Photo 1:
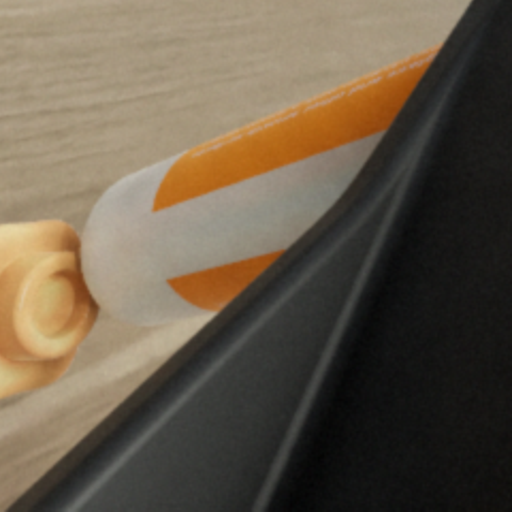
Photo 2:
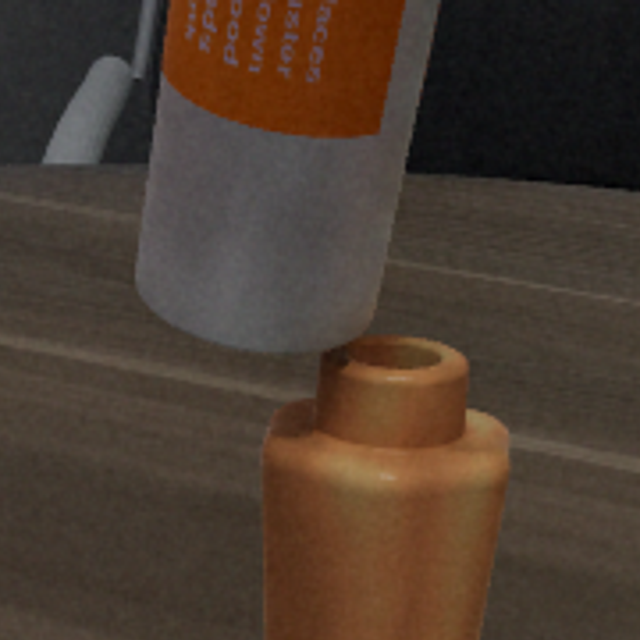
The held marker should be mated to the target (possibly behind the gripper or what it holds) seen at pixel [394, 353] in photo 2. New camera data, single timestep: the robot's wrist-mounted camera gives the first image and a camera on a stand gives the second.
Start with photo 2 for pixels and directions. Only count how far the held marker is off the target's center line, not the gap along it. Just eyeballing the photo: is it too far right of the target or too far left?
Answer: It's too far left.
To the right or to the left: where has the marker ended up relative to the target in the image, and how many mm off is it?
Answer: To the left, 10.4 mm
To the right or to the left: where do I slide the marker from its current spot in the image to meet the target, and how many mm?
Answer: To the right, 10.4 mm
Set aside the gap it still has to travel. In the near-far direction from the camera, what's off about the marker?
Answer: It's too far from the camera.
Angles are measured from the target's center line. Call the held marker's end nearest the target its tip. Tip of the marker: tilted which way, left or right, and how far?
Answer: 6° to the left
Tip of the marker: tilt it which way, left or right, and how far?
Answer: 6° to the right
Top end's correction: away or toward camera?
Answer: away
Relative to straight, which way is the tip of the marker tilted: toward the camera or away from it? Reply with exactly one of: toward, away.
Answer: away
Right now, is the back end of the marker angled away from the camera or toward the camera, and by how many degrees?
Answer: Toward the camera, 12 degrees
